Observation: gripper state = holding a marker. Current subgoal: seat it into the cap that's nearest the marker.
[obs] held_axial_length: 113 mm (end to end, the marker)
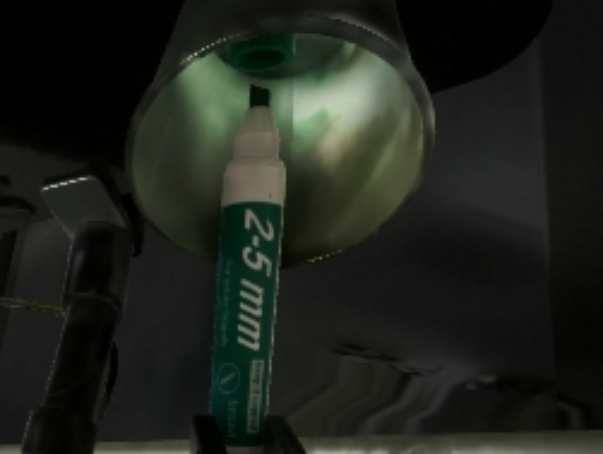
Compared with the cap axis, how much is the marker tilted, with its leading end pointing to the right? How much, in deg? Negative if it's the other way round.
1

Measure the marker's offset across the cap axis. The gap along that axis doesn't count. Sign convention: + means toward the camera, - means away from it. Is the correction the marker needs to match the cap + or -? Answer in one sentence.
The correction is +.

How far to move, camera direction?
6.0 mm toward the camera.

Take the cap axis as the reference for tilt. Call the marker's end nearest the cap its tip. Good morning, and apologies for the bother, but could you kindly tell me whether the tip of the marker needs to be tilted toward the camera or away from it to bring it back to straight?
Toward

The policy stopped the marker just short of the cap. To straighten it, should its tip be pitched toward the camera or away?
Its tip should be pitched toward the camera.

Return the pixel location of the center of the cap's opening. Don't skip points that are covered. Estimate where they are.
[260, 59]

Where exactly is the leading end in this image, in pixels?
[258, 84]

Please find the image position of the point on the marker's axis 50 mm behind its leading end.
[244, 283]

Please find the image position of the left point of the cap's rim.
[235, 61]

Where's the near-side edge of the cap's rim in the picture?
[260, 49]

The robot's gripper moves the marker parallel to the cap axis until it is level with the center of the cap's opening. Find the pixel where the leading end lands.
[259, 68]
